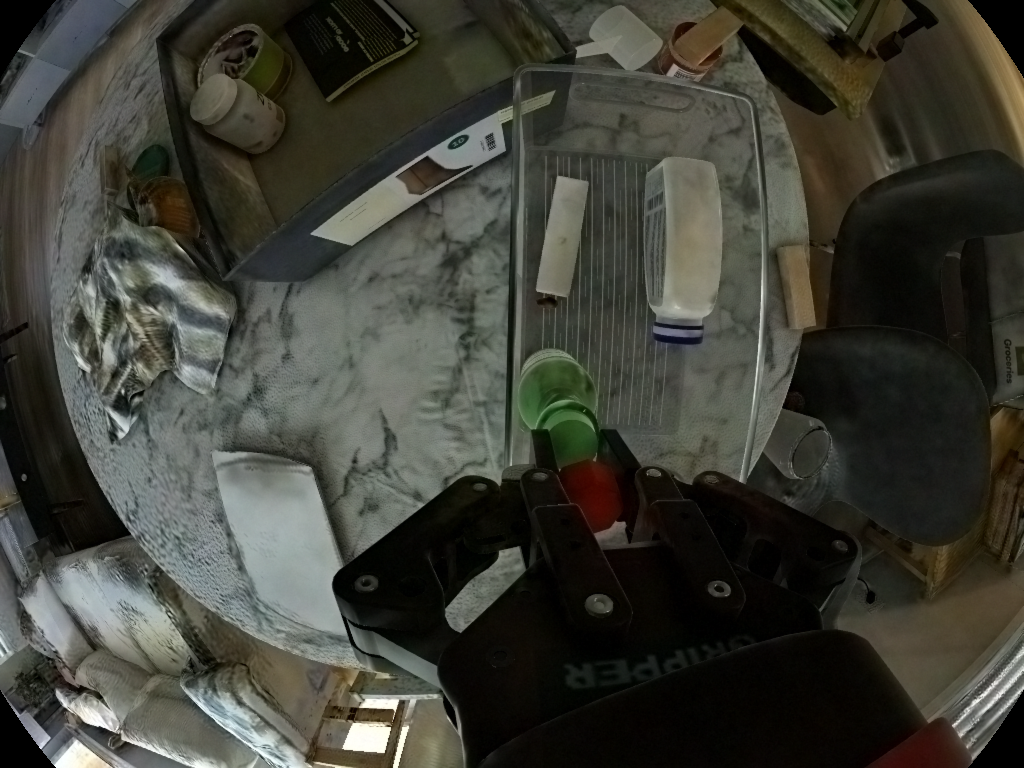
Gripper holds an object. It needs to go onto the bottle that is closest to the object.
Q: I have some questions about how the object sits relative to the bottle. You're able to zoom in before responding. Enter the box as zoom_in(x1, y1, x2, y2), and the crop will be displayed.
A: zoom_in(510, 380, 660, 530)
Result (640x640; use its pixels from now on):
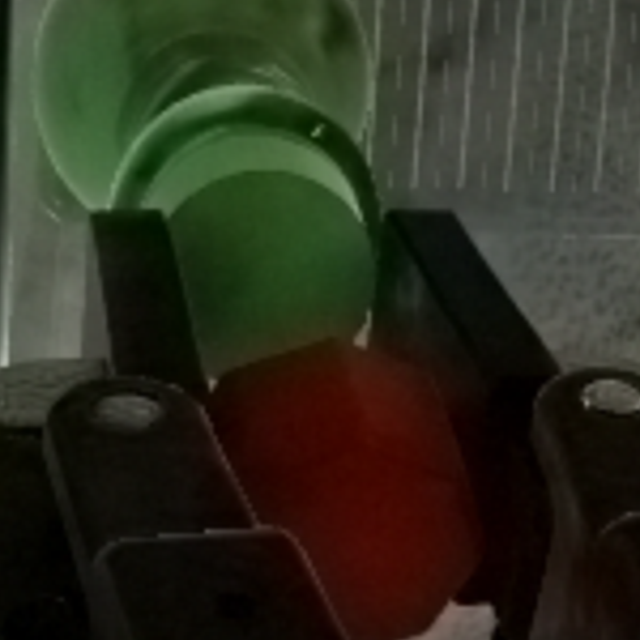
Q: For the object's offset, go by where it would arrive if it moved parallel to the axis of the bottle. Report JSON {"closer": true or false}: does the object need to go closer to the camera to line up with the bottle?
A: {"closer": true}
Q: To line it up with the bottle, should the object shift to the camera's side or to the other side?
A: the camera's side
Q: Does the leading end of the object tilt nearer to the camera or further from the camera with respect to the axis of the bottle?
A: nearer
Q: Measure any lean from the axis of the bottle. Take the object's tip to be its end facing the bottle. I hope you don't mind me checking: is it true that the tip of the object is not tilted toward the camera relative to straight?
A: No
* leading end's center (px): (315, 459)
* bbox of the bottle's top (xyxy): [147, 169, 376, 390]
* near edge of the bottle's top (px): (229, 173)
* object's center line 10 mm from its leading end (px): (336, 535)
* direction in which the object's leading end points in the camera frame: [-0.02, -0.39, 0.92]
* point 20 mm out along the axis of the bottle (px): (285, 359)
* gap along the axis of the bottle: 21 mm
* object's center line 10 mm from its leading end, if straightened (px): (330, 511)
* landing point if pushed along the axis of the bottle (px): (288, 368)
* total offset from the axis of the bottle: 9 mm
